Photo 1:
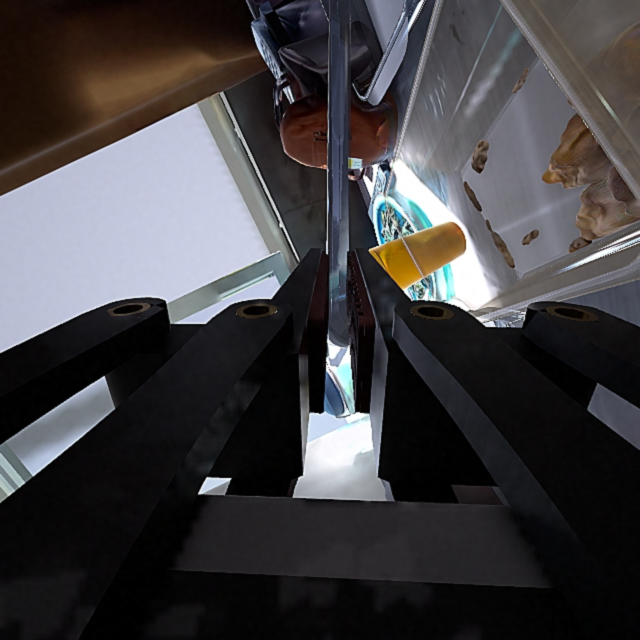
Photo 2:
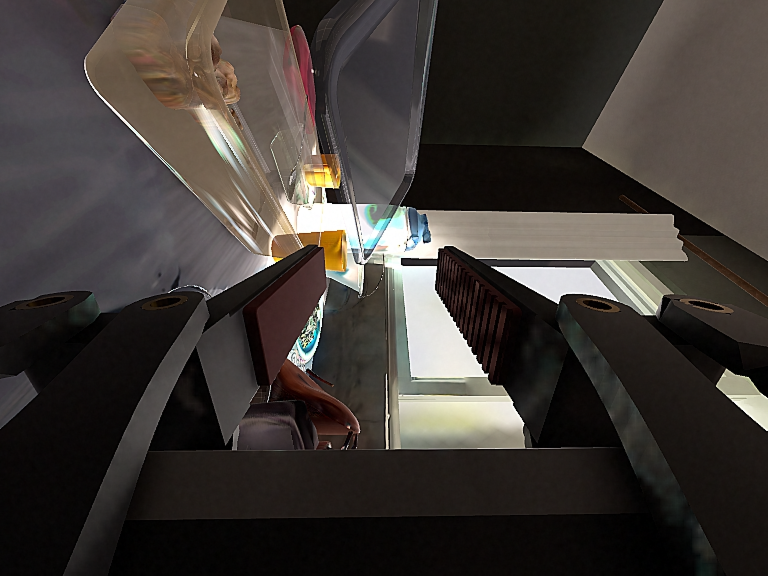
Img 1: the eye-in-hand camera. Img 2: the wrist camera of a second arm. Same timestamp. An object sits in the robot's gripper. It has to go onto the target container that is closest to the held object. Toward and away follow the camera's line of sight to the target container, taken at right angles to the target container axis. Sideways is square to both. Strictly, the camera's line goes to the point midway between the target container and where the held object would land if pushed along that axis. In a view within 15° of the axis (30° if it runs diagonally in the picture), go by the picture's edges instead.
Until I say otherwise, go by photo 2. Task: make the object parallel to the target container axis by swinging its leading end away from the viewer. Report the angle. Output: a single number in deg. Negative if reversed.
-21
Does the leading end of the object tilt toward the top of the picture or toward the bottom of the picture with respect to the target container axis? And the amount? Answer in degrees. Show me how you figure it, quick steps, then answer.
Leading end at (383, 149)
10 mm back along its center line: (392, 152)
If it were straight, that would be at (393, 149)
The difference has a component of 3.0 px toward the bottom of the picture
At about 1.12 px/mm, that's 3.0 / 1.12 = 2.7 mm
Its rear end leans asin(2.7 / 10) = 16° that way, so its leading end points toward the top of the picture
=> 16 deg up
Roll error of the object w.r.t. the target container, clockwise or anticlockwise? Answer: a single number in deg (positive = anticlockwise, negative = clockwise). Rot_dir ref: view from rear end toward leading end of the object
3
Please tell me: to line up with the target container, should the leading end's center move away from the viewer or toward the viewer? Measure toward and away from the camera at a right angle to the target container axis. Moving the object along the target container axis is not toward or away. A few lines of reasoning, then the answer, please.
Photo 2: leading end at (383, 149), target container at (297, 151)
Photo 1: leading end at (342, 246), target container at (453, 215)
Let g be the gap along the axis, d the offset away from photo 2's camera, and s the offset downward in photo 2
s ≈ -3.3 mm
In photo 2 it looks 85.4 mm out along the axis: 0.96 g + 0.28 d = 85.4
In photo 1 it looks -15.4 mm across the axis (down is positive): 0.91 d - 0.42 s = -15.4
Solving: g = 94.3 mm, d = -18.4 mm
=> Away
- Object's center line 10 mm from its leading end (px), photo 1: (330, 246)
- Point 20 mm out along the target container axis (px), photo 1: (431, 226)
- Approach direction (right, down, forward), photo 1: [0.90, -0.43, 0.00]
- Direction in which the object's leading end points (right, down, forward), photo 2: [-0.90, -0.41, 0.15]
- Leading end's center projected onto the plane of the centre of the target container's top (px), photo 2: (291, 147)
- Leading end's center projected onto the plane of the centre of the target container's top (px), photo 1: (452, 194)
